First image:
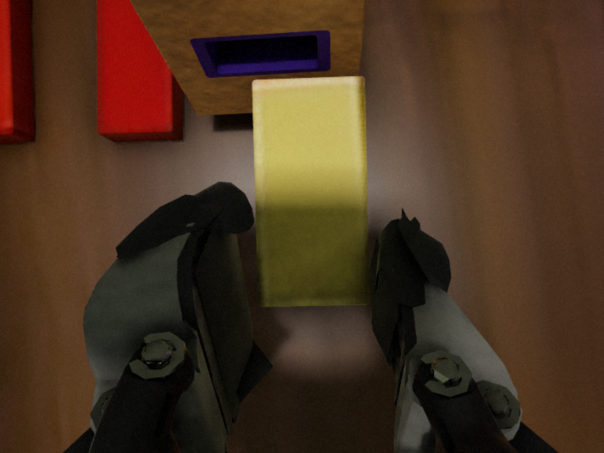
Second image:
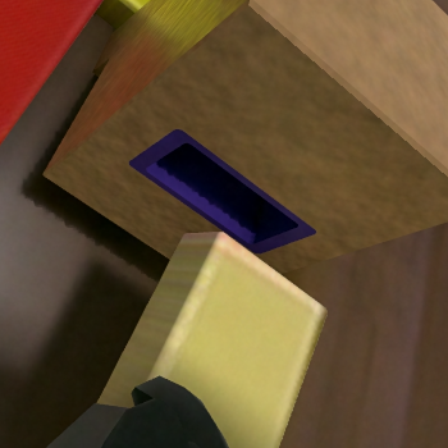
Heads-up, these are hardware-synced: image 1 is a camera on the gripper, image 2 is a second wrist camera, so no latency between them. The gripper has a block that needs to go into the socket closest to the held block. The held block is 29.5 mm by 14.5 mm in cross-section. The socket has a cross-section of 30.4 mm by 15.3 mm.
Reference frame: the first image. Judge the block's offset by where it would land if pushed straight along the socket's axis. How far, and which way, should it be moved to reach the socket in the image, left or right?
12 mm left

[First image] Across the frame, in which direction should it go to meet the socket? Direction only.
left

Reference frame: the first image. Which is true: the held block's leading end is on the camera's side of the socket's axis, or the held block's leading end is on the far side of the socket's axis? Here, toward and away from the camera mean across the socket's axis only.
camera's side

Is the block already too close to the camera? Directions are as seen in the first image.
Yes

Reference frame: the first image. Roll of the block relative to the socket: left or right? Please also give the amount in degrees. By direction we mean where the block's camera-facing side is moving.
right, 1°

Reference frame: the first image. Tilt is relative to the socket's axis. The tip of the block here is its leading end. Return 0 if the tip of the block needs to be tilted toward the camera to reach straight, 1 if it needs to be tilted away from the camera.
1

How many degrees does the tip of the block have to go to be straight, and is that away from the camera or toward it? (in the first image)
16°, away from the camera
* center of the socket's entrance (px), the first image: (263, 55)
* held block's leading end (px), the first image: (308, 84)
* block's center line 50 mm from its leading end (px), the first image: (313, 266)
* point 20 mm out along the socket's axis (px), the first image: (264, 120)
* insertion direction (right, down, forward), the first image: [-0.03, -0.97, 0.25]
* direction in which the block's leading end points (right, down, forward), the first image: [-0.03, -1.00, -0.02]
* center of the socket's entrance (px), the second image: (221, 197)
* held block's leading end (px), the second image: (256, 270)
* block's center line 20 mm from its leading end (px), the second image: (213, 366)
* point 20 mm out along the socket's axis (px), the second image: (194, 283)
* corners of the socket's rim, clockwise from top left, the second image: (144, 169), (186, 141), (300, 226), (250, 245)
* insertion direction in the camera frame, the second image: [0.30, -0.71, 0.64]
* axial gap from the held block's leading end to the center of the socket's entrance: 10 mm
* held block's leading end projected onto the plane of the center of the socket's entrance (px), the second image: (265, 228)
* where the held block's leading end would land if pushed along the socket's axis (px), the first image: (307, 52)
